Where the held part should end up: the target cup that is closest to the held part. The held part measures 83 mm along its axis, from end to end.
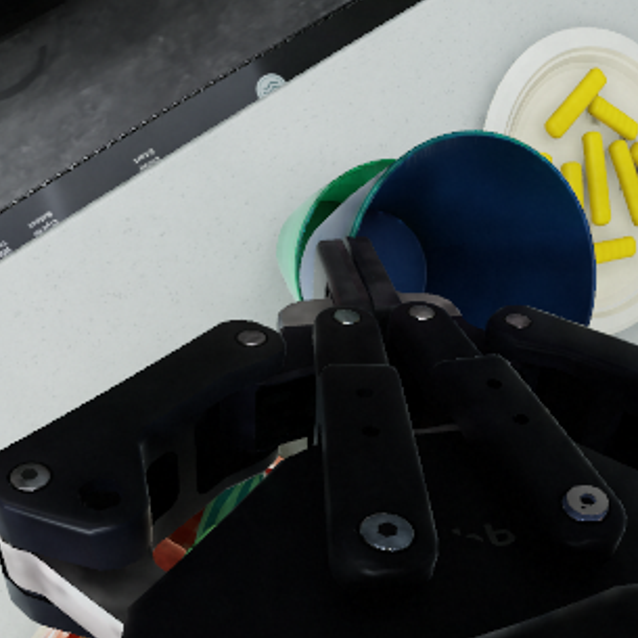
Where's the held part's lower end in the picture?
(365, 274)
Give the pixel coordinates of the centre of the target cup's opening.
(394, 262)
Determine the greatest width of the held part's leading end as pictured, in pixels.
140 px
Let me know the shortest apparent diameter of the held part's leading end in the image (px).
128 px
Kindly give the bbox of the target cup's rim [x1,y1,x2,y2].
[298, 162, 479, 360]
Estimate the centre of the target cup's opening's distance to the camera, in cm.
26.4 cm
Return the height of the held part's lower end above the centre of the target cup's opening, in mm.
4 mm
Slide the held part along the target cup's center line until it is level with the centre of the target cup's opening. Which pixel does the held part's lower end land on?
(362, 273)
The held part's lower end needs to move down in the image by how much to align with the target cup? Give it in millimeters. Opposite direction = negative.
-7
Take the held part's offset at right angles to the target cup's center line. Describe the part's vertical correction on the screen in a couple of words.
Move it up
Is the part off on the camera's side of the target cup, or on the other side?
the camera's side
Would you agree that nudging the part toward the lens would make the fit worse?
Yes
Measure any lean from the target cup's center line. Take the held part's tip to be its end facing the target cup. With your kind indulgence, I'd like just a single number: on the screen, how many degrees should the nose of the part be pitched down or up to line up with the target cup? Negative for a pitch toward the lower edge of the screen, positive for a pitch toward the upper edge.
+4°
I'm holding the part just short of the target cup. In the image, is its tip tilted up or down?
Down
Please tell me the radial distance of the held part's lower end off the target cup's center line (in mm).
14 mm
